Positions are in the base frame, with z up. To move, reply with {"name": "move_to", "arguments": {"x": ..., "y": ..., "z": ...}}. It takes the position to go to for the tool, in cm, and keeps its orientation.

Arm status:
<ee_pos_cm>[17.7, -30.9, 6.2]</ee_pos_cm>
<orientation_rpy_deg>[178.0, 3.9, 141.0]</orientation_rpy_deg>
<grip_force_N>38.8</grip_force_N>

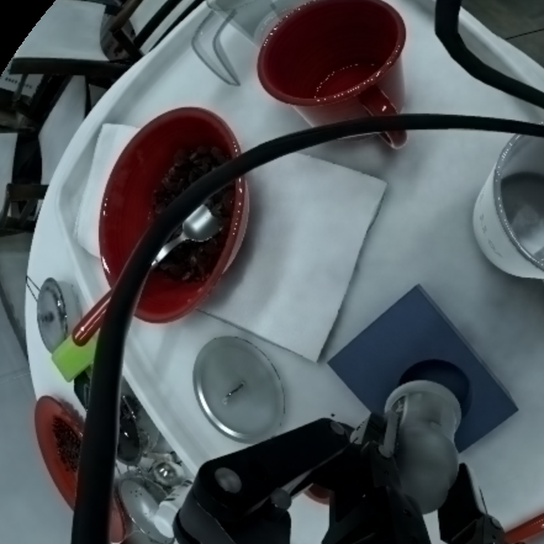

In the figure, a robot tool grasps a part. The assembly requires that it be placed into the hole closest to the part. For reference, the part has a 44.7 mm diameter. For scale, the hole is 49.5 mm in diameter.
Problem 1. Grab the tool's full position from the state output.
[17.7, -30.9, 6.2]
